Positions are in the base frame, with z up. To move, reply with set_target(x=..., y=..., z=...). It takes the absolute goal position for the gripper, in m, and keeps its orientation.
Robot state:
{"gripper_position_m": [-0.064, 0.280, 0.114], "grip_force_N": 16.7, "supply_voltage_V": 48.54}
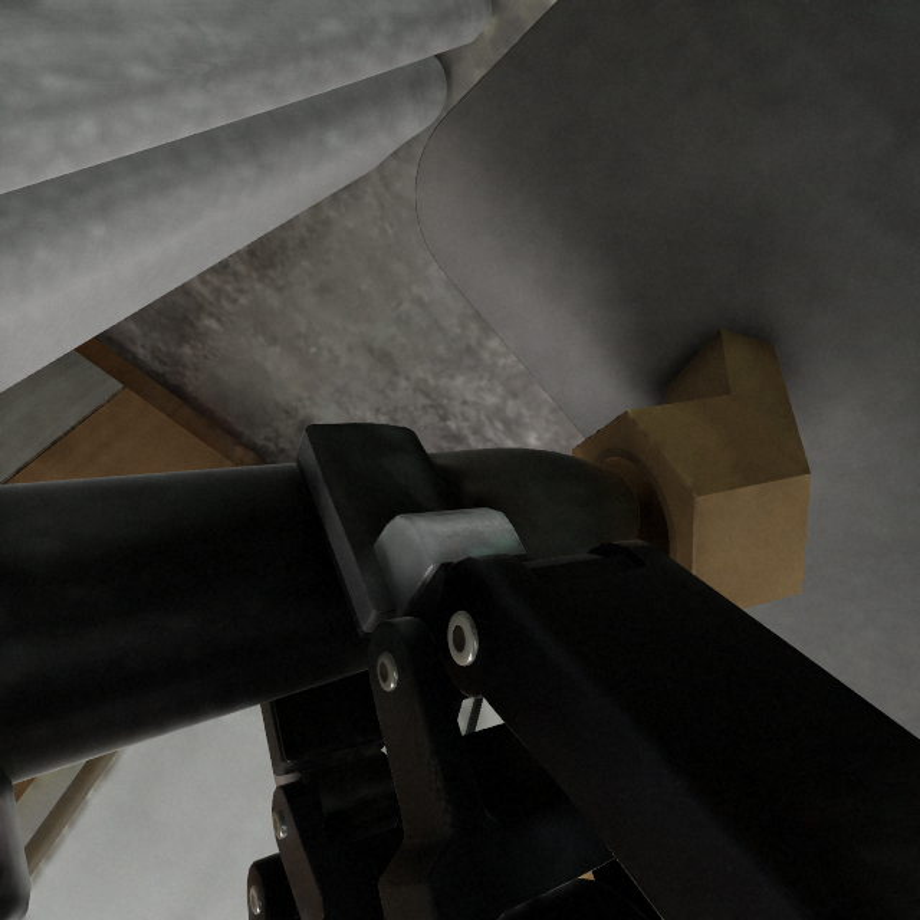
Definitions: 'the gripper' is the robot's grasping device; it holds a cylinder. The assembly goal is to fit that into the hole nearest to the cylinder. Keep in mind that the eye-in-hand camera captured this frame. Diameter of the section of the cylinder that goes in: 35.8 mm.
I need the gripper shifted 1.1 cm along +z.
set_target(x=-0.064, y=0.280, z=0.125)

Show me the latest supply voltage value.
48.54 V
